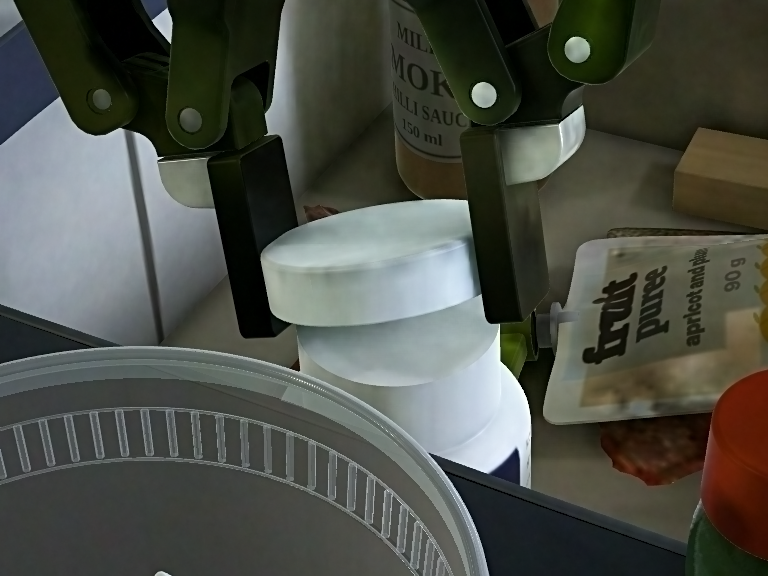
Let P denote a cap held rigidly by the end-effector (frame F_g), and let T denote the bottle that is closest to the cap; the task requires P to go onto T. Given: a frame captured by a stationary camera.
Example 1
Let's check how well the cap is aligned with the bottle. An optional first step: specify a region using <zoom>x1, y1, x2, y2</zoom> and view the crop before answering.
<zoom>180, 50, 570, 440</zoom>
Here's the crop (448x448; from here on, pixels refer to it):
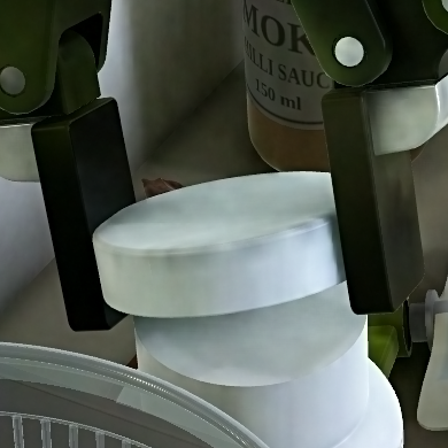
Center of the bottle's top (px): [250, 310]
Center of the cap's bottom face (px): [239, 273]
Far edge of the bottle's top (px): [246, 240]
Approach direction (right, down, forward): [0.04, 0.80, 0.60]
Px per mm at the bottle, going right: 5.7
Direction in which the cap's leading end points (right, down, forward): [0.17, 0.95, 0.27]
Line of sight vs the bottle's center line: 52 degrees
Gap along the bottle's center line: 11.5 mm
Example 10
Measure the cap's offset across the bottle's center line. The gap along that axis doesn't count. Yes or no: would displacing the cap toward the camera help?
No
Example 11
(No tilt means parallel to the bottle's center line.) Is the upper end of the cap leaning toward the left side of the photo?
Yes
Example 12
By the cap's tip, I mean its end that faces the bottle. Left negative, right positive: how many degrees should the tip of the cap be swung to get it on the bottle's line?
-7°
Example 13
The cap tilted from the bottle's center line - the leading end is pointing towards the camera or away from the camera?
Towards
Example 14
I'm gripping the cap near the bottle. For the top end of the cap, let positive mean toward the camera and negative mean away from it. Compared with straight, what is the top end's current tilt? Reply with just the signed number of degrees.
-22
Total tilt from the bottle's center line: 23 degrees
